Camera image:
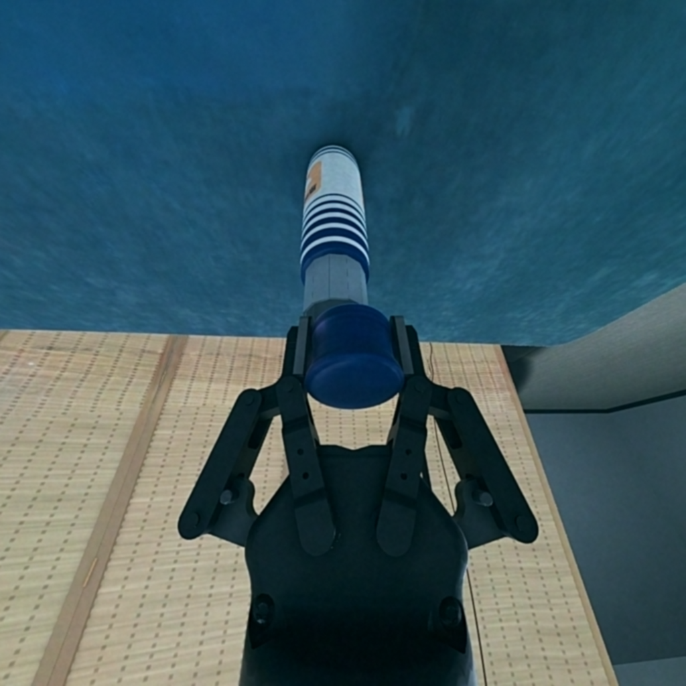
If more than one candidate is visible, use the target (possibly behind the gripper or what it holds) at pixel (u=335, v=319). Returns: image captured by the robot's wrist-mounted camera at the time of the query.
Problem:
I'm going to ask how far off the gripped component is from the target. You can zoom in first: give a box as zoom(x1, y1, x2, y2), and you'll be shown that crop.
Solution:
zoom(260, 250, 420, 410)
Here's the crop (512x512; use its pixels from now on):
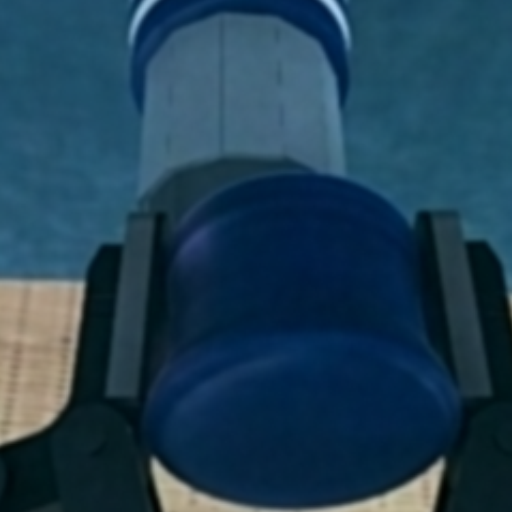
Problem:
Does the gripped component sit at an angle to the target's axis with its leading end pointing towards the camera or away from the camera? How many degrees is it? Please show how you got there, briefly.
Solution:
If it were straight, the gripped component would be seen about 58° from end-on
It's seen about 47° from end-on
Its back end leans 58 - 47 = 11° towards the camera, so its leading end points away from the camera
Answer: away, 11°
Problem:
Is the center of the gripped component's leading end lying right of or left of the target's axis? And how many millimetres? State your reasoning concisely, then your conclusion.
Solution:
Leading end at (291, 268), target at (242, 221)
Gap along the axis ≈ 9.5 mm
Pushed straight on, it lands at (289, 227)
Its miss has a component of 46.8 px right
Scale that way ≈ 5.19 px/mm
Offset = 46.8 / 5.19 = 9.0 mm
Answer: right, 9.0 mm
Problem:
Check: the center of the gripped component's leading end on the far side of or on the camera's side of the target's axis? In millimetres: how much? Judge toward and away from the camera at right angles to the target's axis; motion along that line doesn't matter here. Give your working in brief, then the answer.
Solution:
Leading end at (291, 268), target at (242, 221)
Gap along the axis ≈ 9.5 mm
Pushed straight on, it lands at (289, 227)
Its miss has a component of 6.9 px away from the camera
Scale that way ≈ 3.02 px/mm
Offset = 6.9 / 3.02 = 2.3 mm
Answer: far side, 2.3 mm
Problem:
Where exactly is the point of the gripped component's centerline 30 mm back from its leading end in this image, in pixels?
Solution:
(300, 403)
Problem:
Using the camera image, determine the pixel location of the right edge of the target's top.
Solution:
(348, 218)
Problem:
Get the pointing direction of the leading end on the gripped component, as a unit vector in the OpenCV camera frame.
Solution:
[-0.02, -0.75, 0.66]
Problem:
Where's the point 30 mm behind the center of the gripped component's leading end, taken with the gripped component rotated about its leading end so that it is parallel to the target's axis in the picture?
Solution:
(299, 419)
